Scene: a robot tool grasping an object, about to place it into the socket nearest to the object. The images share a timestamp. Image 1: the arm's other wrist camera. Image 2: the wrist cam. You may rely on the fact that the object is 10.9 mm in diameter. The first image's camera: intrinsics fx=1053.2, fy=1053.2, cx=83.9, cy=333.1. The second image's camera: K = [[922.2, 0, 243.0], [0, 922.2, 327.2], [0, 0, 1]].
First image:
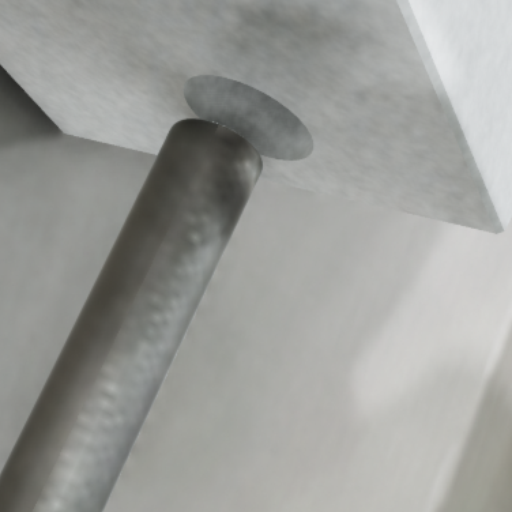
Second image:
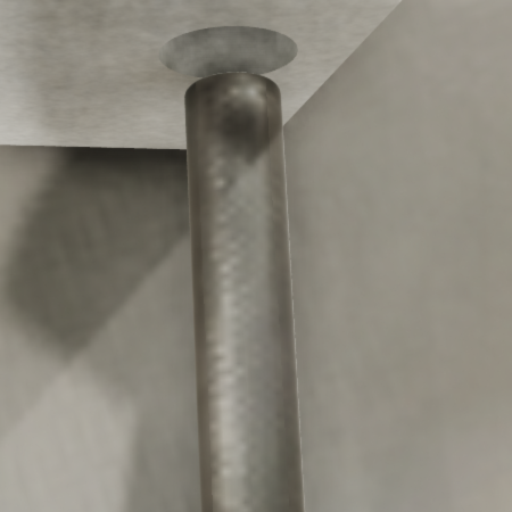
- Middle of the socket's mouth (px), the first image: [247, 119]
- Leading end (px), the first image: [218, 144]
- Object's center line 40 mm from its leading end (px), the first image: [57, 479]
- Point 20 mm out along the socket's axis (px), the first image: [159, 280]
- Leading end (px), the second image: [232, 89]
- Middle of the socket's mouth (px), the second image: [228, 54]
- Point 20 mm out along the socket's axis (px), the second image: [236, 233]
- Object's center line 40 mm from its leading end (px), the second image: [249, 446]
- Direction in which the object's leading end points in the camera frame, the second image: [-0.05, -0.99, 0.16]
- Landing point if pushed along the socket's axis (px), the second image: [231, 63]
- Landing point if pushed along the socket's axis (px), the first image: [231, 120]

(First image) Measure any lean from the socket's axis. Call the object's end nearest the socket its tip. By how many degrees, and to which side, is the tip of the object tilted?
3° to the left

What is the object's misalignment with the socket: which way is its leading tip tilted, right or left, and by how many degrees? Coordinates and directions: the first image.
Left, 3 degrees

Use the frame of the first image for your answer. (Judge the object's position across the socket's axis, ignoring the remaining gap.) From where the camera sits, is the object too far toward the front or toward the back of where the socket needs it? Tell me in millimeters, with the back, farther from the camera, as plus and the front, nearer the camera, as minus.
+2.3 mm

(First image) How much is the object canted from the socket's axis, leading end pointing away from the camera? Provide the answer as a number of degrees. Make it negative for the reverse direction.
4

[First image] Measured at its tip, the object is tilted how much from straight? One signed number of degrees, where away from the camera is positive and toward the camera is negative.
+4°
